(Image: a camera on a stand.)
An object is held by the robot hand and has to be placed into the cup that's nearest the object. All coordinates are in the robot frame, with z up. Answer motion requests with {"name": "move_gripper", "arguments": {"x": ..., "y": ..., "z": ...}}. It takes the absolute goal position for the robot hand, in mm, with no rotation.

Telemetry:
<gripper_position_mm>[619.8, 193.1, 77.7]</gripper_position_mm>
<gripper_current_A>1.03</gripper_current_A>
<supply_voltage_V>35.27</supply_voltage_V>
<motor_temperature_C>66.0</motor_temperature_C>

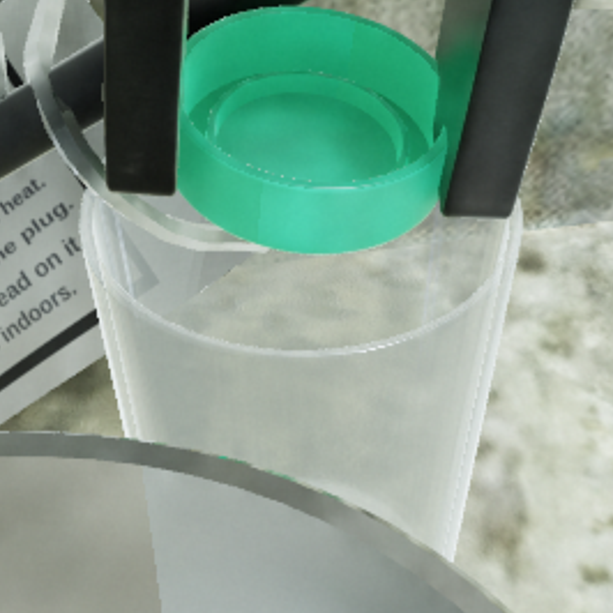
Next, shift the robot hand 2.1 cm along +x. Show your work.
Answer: Now at [619.8, 193.1, 77.7]
Move by [21.0, 0.0, 0.0]
x: 619.8 + 21.0 = 640.8
y: 193.1 + 0.0 = 193.1
z: 77.7 + 0.0 = 77.7
Answer: {"name": "move_gripper", "arguments": {"x": 640.8, "y": 193.1, "z": 77.7}}
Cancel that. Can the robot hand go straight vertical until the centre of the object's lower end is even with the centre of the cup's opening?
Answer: {"name": "move_gripper", "arguments": {"x": 619.8, "y": 193.1, "z": 63.4}}
